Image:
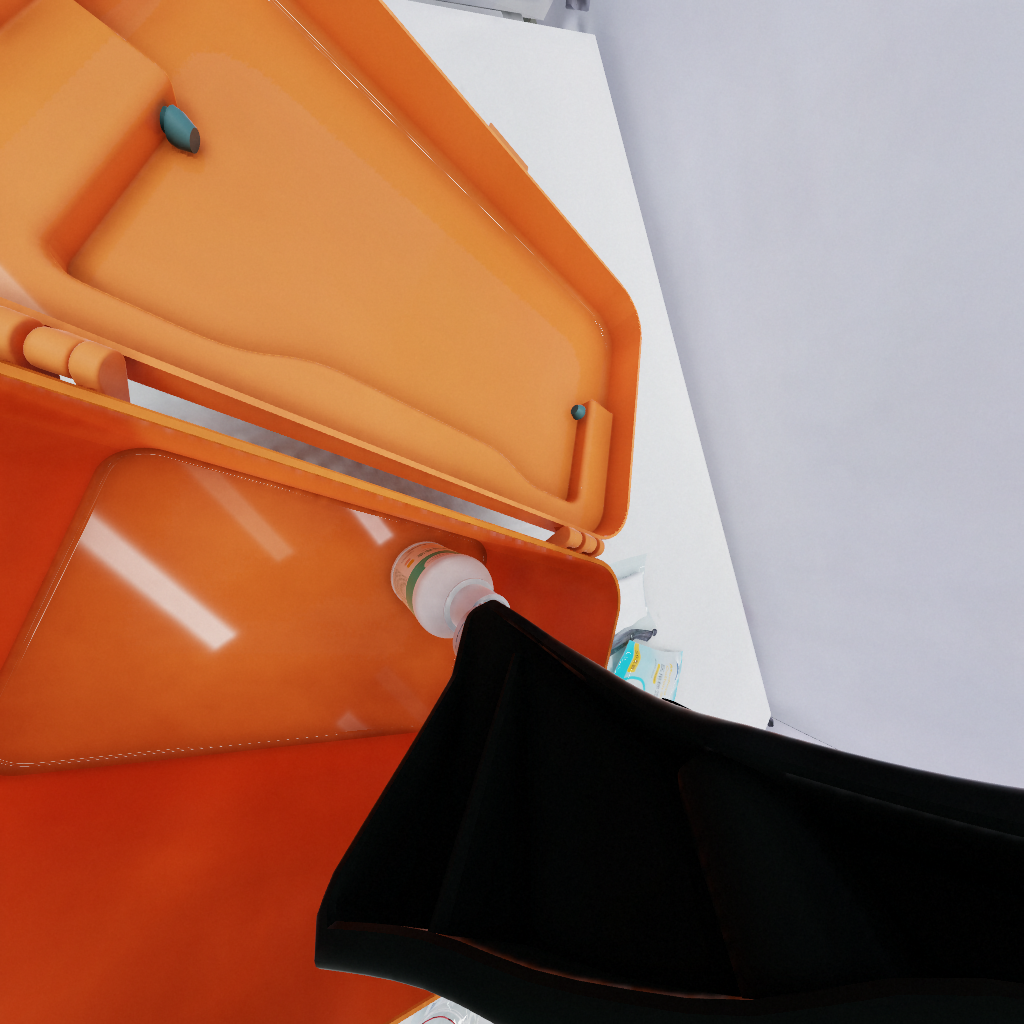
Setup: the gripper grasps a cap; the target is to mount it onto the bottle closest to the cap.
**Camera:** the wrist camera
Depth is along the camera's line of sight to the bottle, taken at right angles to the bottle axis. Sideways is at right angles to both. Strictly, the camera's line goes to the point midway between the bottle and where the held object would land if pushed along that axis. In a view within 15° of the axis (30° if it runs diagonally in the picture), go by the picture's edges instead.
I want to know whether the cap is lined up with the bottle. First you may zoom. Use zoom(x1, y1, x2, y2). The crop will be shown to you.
zoom(400, 560, 540, 700)
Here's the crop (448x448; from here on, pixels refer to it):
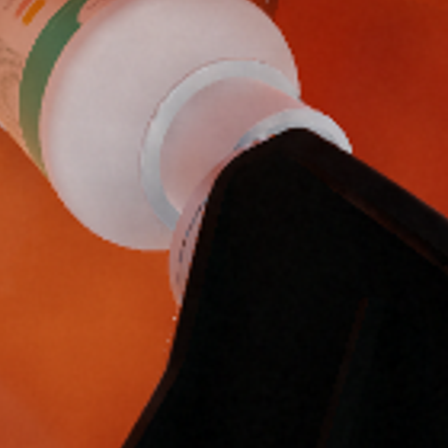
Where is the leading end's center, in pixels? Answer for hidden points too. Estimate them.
(270, 236)
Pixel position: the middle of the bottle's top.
(287, 191)
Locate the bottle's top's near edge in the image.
(232, 148)
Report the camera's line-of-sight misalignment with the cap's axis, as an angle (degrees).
38.4°
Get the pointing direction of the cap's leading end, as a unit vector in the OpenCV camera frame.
[-0.51, -0.12, 0.85]
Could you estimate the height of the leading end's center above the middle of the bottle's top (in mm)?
5.3 mm
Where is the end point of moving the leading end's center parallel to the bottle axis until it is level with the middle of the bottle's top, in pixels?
(251, 221)
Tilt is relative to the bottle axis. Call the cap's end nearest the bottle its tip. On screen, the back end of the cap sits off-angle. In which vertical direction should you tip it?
Up
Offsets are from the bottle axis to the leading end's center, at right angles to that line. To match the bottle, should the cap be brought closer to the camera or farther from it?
Farther
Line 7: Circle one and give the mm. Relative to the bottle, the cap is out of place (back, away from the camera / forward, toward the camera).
Forward, toward the camera, 2.1 mm
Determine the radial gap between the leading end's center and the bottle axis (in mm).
6.2 mm
